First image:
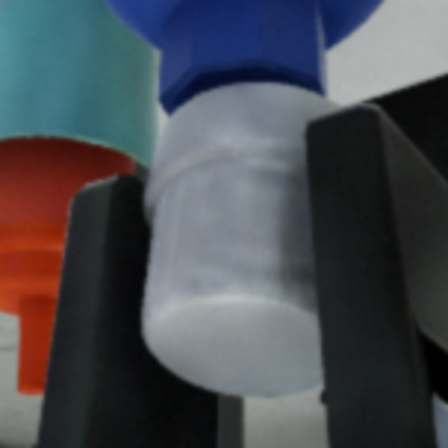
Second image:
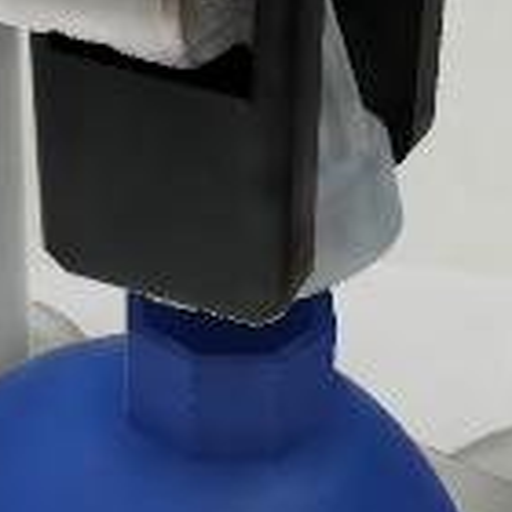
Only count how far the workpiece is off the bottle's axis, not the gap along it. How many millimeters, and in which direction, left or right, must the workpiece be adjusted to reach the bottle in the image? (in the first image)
2.3 mm, left

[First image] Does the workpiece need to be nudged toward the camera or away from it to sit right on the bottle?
Toward it

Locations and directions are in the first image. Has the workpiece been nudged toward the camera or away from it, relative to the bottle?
Away from it

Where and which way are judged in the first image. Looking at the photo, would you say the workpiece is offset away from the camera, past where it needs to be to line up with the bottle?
Yes

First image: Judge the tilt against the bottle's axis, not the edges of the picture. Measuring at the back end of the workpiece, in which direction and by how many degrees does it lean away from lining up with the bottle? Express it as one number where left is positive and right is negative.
+7°

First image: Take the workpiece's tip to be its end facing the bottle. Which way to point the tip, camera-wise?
Toward the camera.
